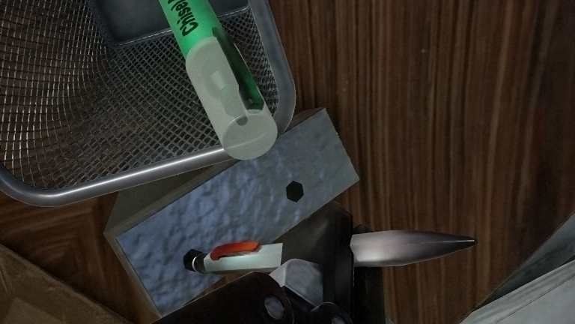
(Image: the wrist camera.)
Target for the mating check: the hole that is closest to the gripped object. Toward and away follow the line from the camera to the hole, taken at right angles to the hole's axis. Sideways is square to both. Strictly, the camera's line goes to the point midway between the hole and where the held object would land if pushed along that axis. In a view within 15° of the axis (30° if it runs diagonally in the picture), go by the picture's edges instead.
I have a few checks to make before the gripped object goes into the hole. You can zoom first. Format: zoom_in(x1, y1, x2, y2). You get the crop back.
zoom_in(150, 210, 250, 310)
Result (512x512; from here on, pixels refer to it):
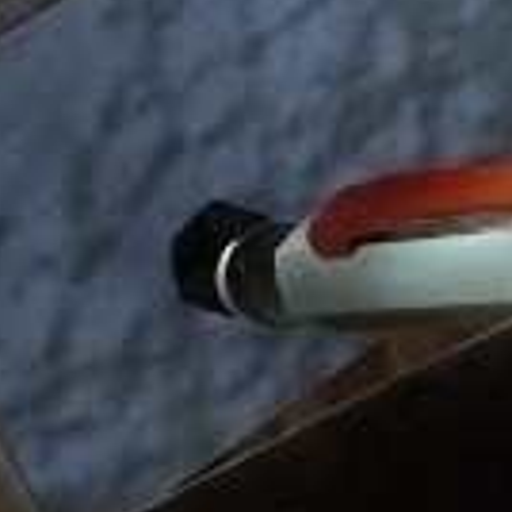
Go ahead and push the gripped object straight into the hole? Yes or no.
No. Tilt the gripped object's tail end 10° down in the image and 3° toward the camera, pivoting on its leading end. Shift the gripped object 0.7 mm up in the image and 1.5 mm away from the camera. Then guide it straight in.
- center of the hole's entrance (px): [224, 258]
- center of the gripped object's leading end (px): [252, 277]
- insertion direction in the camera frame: [-0.47, 0.02, 0.88]
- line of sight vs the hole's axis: 21°
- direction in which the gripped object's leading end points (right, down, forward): [-0.56, 0.17, 0.81]
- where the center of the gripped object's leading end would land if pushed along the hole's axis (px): [204, 260]
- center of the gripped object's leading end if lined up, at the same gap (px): [272, 275]
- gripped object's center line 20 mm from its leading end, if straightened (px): [350, 312]
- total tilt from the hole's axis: 11°
